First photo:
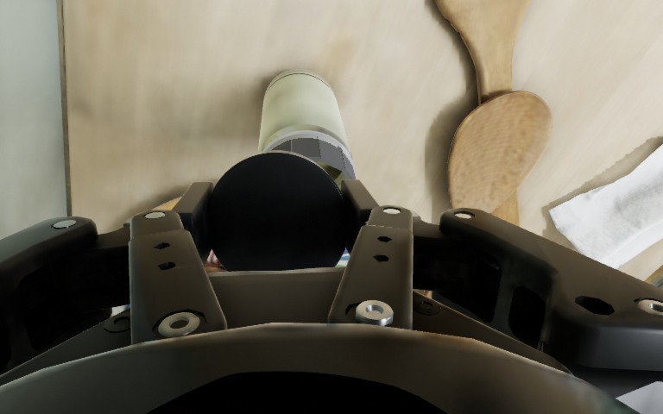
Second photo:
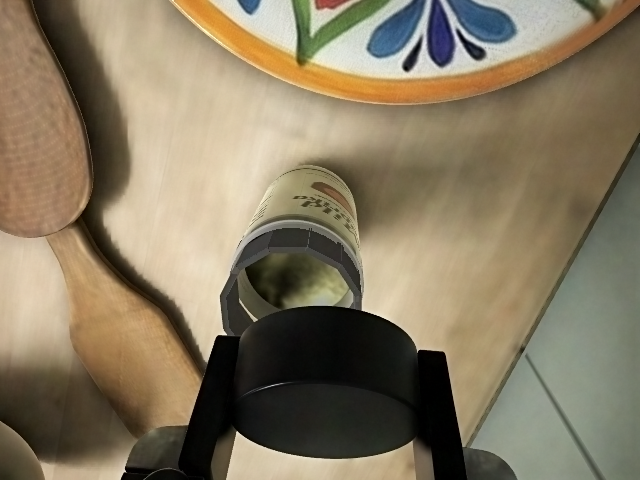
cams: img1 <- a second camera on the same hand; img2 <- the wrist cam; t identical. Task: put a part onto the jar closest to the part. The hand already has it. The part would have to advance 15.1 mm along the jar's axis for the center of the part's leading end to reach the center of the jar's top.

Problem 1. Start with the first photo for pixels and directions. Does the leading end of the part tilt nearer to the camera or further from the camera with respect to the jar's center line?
further
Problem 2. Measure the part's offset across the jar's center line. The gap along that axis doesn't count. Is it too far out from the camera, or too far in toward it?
Too far in toward the camera, 5.1 mm.
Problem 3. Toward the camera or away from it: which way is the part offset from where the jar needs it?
Toward
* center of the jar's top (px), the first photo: [308, 201]
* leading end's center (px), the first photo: [280, 214]
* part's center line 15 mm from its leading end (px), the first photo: [279, 222]
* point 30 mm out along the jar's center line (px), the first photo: [312, 249]
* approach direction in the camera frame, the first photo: [-0.10, -0.60, 0.79]
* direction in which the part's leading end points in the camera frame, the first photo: [-0.10, -0.17, 0.98]
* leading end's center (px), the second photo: [327, 355]
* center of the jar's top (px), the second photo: [290, 312]
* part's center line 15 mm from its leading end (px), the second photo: [326, 407]
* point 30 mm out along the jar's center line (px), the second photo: [279, 371]
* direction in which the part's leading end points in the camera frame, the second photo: [0.04, -0.74, 0.67]
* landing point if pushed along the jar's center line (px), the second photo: [328, 327]
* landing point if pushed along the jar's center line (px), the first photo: [280, 192]
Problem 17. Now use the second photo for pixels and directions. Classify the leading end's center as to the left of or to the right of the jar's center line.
right
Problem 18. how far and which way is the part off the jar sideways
12.1 mm right
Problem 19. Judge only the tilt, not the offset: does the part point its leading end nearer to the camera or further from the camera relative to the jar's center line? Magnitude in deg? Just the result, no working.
27.2 deg nearer
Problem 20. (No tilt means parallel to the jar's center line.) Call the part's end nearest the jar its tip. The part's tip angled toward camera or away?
toward
